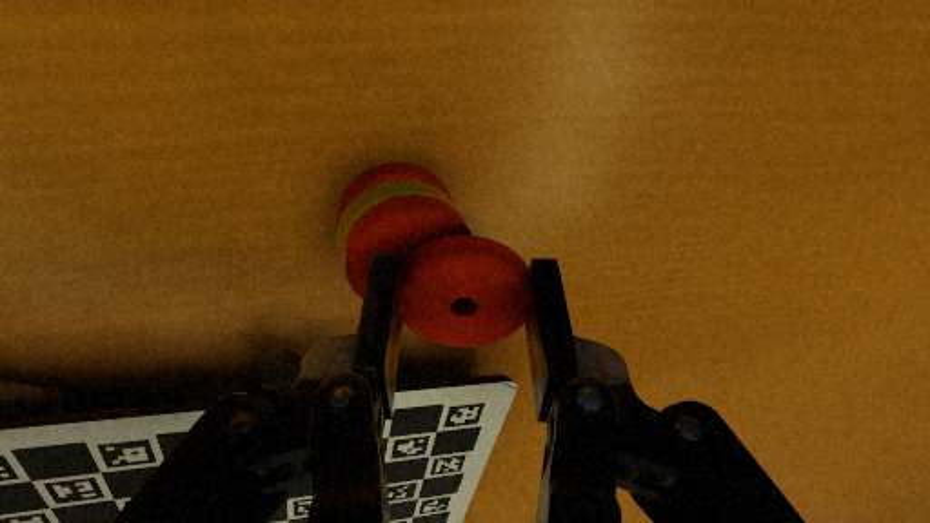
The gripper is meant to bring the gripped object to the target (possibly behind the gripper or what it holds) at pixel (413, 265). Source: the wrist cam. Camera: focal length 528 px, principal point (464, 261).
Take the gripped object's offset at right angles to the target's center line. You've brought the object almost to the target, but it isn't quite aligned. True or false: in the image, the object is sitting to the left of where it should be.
False

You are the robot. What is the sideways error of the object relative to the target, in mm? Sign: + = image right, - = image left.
+12 mm

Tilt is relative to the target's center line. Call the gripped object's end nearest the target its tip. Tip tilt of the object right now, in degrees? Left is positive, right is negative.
-16°

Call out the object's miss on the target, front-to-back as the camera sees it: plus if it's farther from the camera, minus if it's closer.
+6 mm
